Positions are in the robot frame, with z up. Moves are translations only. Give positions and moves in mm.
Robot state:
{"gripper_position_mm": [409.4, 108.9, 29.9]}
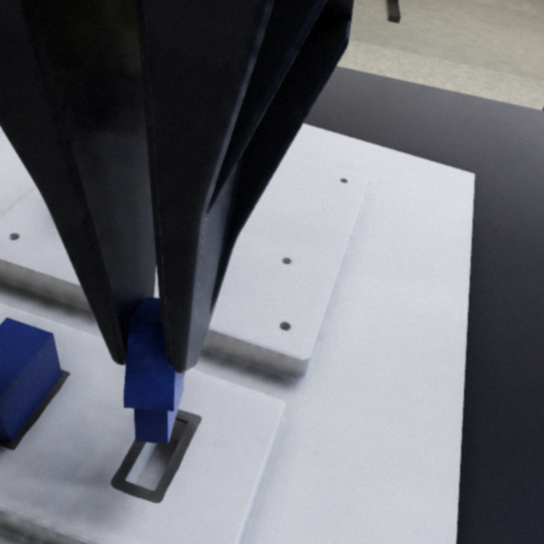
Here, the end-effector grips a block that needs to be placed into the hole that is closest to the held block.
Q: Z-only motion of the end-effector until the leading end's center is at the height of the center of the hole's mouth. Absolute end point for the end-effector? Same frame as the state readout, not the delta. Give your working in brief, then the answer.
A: Now at [409.4, 108.9, 29.9]
Move by [0.0, 0.0, -14.8]
x: 409.4 + 0.0 = 409.4
y: 108.9 + 0.0 = 108.9
z: 29.9 - 14.8 = 15.1
Answer: [409.4, 108.9, 15.1]
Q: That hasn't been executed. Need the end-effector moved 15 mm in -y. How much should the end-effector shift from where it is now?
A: [0.0, -15.0, 0.0]
